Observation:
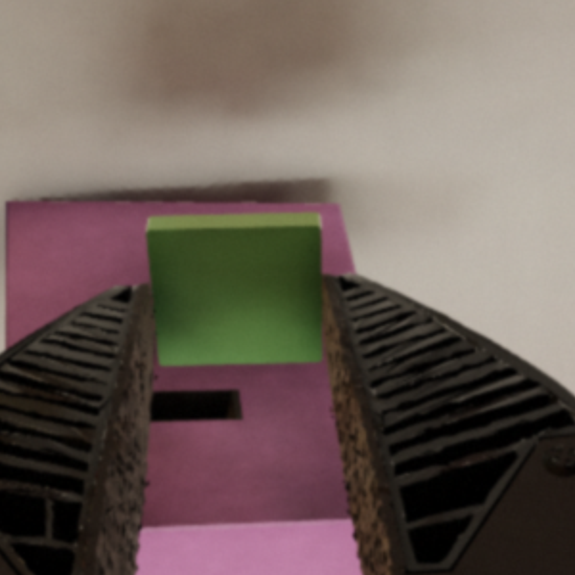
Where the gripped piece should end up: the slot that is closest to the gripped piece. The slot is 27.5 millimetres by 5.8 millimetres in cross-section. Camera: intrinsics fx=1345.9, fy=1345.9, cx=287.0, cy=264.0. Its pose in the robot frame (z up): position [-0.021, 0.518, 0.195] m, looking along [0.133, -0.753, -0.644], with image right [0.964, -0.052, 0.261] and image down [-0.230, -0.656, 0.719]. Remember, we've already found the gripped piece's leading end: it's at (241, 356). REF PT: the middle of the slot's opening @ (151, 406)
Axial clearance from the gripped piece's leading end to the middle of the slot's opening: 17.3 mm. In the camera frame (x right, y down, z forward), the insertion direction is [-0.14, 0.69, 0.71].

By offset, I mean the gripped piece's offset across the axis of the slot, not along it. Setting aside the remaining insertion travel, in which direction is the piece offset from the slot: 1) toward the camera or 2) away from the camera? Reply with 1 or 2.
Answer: 1
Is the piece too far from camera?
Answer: No
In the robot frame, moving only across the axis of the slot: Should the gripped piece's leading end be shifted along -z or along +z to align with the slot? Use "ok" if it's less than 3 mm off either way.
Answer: -z
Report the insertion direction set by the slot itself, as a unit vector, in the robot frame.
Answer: [-0.20, -0.98, 0.00]
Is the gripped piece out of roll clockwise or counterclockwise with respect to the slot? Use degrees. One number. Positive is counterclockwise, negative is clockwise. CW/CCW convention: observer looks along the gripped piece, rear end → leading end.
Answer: -8
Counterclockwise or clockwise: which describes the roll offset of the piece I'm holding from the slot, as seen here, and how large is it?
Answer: Clockwise, 8°.
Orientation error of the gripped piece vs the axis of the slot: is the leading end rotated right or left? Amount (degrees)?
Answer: right, 10°
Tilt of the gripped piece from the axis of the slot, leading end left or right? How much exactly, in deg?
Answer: right, 10°
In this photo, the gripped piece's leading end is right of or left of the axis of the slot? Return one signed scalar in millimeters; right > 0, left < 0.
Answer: 13.0
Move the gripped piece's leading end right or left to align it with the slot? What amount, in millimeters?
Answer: left, 13.0 mm
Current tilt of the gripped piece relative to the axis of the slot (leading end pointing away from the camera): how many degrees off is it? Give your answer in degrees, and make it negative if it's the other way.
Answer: -10
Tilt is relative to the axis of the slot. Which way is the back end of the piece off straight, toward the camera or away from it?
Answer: Away from the camera, by 10°.
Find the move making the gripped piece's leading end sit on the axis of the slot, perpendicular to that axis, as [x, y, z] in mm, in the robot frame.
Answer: [-11.6, 2.4, -5.5]
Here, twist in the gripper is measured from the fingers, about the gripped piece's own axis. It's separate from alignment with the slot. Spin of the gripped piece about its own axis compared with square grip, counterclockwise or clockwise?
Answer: clockwise
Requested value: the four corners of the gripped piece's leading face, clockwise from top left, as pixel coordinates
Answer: (160, 351), (321, 347), (322, 362), (159, 365)
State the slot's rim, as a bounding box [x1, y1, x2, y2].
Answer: [66, 390, 235, 422]
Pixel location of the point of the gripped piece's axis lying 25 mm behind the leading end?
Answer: (233, 222)
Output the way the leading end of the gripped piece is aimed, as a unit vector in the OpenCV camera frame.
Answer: [0.02, 0.82, 0.57]
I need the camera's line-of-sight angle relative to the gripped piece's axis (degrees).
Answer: 51°
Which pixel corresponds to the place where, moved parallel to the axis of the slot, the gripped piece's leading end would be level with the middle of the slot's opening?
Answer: (228, 424)
